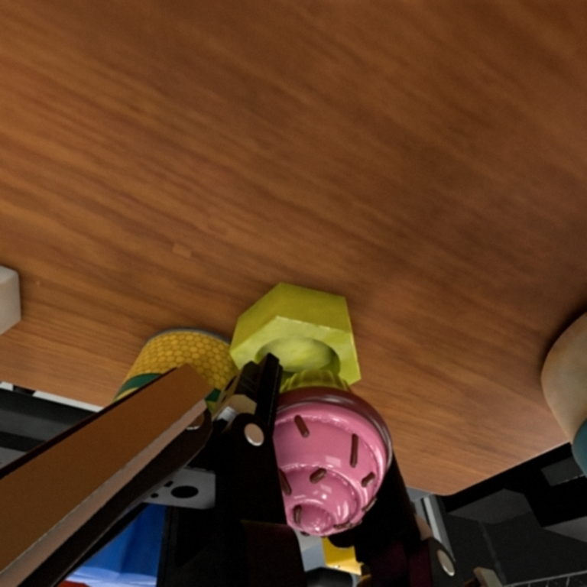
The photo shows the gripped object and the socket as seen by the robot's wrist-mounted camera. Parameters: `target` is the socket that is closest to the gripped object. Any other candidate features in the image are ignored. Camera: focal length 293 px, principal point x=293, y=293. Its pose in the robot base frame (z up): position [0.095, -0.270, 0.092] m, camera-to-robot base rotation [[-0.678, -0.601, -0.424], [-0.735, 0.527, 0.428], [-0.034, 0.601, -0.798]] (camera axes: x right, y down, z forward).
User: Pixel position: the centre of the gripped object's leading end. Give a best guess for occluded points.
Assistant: x=316, y=399

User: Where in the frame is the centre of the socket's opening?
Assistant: x=296, y=367

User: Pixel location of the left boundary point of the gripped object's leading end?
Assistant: x=278, y=398

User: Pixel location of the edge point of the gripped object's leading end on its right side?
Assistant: x=355, y=400

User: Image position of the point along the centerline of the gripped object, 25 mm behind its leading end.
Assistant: x=317, y=447

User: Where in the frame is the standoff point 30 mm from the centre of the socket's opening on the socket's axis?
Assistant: x=294, y=430

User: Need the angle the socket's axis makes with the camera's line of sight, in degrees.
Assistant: 51.1

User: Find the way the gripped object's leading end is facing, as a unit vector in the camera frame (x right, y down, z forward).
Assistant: [0.06, -0.33, 0.94]

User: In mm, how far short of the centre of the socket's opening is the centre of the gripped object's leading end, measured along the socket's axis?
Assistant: 12.6 mm

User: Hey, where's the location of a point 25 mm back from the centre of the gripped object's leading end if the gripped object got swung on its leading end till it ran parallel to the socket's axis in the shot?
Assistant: x=318, y=460

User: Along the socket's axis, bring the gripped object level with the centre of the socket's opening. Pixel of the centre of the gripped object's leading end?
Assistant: x=315, y=376

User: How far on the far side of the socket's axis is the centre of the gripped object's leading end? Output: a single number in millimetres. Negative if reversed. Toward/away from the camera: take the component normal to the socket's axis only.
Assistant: 6.5

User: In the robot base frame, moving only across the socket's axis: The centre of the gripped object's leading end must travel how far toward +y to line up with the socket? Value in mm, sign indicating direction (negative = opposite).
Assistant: 2.3

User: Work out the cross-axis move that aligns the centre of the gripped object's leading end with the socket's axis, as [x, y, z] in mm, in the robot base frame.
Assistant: [10.7, 2.3, 0.0]

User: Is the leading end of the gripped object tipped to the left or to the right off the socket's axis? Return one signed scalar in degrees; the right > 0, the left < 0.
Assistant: 1.1

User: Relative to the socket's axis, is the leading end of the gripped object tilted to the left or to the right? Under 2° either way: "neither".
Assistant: neither

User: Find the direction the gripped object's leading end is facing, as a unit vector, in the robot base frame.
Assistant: [-0.24, 0.18, -0.95]

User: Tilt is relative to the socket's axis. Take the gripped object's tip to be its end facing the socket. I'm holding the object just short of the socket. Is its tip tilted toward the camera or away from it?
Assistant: Away from the camera.

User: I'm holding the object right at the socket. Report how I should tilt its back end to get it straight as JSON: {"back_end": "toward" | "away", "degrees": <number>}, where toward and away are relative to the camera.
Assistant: {"back_end": "away", "degrees": 17.4}
